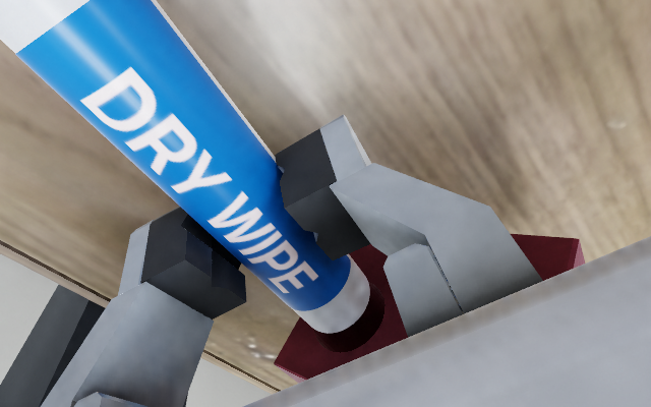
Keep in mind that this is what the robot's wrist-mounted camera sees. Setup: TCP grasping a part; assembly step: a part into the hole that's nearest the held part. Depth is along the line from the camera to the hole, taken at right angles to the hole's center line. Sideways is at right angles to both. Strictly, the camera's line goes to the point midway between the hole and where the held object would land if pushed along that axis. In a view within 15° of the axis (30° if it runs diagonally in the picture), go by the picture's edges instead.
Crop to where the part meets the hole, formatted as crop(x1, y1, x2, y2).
crop(40, 47, 400, 407)
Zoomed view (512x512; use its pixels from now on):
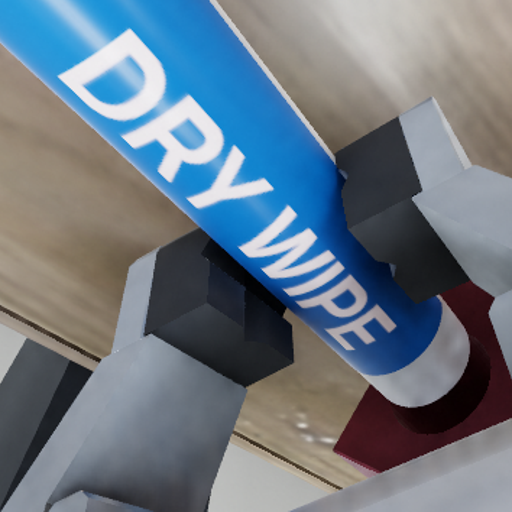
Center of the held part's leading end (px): x=423, y=359
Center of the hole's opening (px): x=438, y=380
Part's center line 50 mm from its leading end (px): x=243, y=160
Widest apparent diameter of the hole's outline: 115 px
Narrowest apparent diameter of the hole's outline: 86 px
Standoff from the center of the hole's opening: 6.6 mm
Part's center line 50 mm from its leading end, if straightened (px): x=234, y=154
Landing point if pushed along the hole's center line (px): x=440, y=377
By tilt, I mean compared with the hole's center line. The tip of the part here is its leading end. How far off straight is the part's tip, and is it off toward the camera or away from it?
4°, away from the camera
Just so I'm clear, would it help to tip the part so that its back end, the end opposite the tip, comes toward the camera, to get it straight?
No
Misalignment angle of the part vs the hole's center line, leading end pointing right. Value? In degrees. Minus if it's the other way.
0
